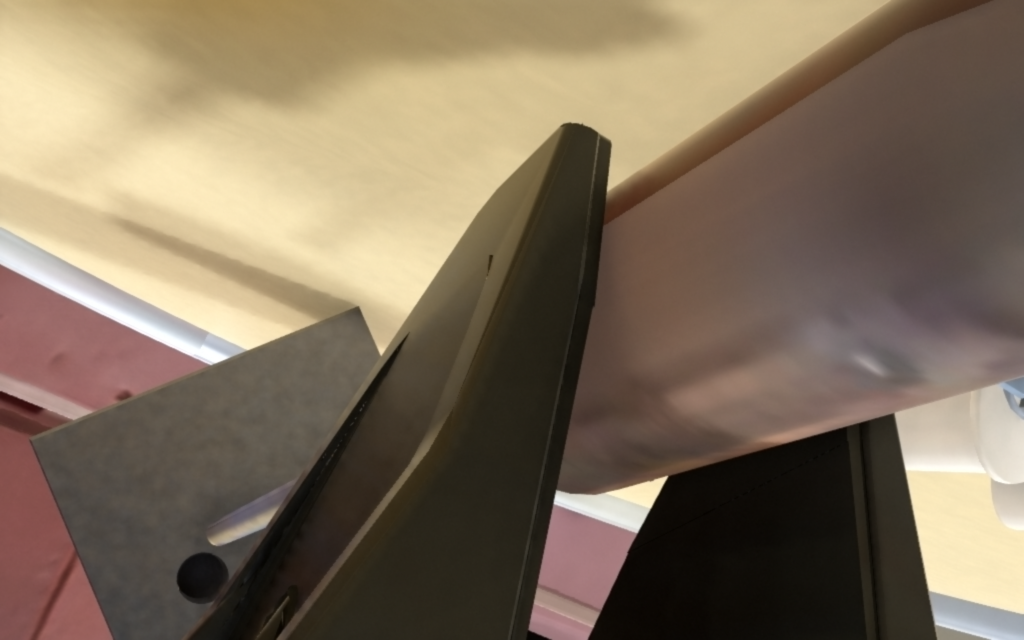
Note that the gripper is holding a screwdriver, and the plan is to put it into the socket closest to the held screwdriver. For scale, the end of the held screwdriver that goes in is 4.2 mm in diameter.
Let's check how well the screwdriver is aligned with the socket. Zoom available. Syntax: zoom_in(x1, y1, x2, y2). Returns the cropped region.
zoom_in(90, 390, 330, 630)
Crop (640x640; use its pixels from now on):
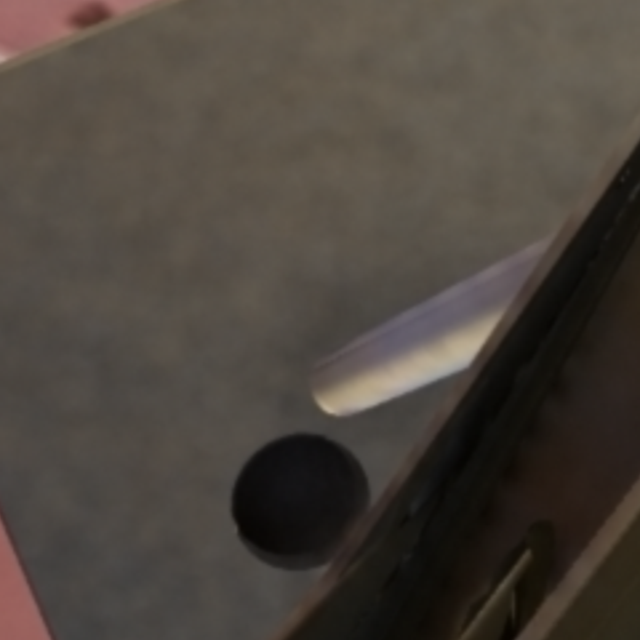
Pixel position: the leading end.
(343, 381)
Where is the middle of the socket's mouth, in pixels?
(301, 501)
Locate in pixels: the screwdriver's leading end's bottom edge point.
(342, 415)
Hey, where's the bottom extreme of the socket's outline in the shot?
(297, 571)
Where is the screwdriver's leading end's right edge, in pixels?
(376, 382)
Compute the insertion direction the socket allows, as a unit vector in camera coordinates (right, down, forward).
[-0.29, 0.18, 0.94]
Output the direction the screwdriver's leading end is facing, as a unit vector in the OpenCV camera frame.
[-0.48, 0.28, 0.83]
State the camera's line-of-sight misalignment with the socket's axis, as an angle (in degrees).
2 degrees
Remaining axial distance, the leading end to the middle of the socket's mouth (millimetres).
Hard to tell when looking along the axis: probably 3 to 25 mm. A side view would help.
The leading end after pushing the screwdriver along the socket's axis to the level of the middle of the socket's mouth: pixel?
(333, 383)
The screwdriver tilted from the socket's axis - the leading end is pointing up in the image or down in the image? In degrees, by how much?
down, 7 degrees
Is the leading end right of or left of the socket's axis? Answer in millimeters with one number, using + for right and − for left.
+2
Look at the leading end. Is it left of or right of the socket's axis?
right
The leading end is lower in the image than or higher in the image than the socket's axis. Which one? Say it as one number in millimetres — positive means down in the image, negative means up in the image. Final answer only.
-7
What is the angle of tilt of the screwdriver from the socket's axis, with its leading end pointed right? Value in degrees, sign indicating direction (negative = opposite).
-12
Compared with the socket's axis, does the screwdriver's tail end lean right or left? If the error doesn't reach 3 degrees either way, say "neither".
right
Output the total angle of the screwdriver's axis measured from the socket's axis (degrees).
14 degrees
